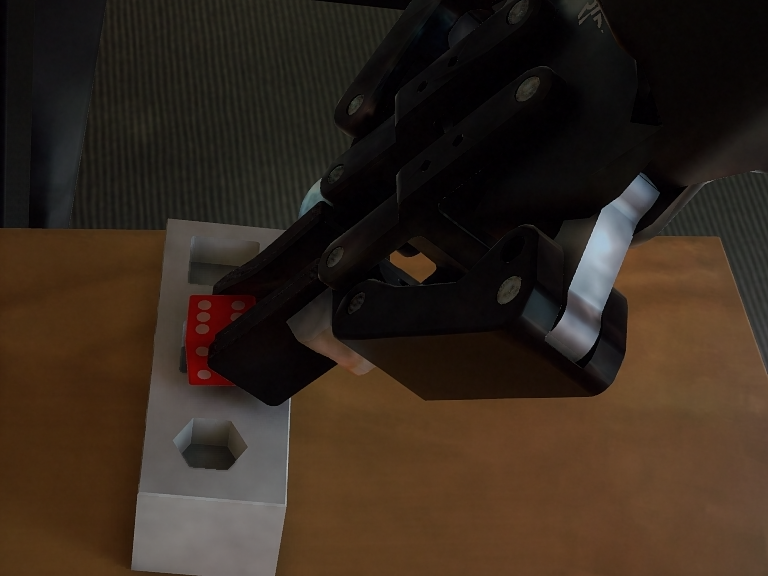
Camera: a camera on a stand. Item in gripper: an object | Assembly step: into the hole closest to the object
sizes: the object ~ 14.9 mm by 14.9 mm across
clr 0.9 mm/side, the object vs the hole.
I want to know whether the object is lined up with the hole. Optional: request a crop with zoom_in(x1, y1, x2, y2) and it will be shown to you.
zoom_in(140, 310, 340, 510)
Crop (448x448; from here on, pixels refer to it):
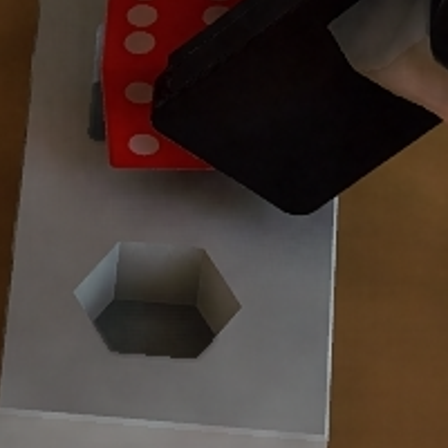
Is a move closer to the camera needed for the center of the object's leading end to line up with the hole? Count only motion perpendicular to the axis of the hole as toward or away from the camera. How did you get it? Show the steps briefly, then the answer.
Lower end at (186, 118), hole at (173, 87)
Gap along the axis ≈ 3.6 mm
Pushed straight in, it lands at (183, 142)
Its miss has a component of 53.7 px closer to the camera
Scale that way ≈ 7.12 px/mm
Offset = 53.7 / 7.12 = 7.5 mm
So: No
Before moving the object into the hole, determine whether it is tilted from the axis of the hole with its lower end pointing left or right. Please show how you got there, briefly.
Lower end at (186, 118)
10 mm back along its center line: (182, 50)
If it were straight, that would be at (194, 51)
The difference has a component of 12.6 px left
At about 10.01 px/mm, that's 12.6 / 10.01 = 1.3 mm
Its upper end leans asin(1.3 / 10) = 7° that way, so its lower end points right
So: Right
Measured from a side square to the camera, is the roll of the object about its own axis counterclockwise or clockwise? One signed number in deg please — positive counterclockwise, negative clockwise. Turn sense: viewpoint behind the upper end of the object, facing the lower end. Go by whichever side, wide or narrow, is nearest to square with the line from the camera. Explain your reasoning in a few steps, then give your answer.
Across its lower end, its midline runs from (113, 118) to (259, 119)
Square to the camera, that would run from (113, 123) to (259, 114)
So it's rolled about 6° clockwise
So: -6
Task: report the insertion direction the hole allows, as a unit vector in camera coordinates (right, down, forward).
[-0.14, 0.70, 0.70]
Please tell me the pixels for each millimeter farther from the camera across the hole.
7.0
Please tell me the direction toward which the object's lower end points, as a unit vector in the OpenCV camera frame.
[-0.01, 0.71, 0.70]
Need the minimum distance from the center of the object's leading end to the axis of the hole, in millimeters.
7.7
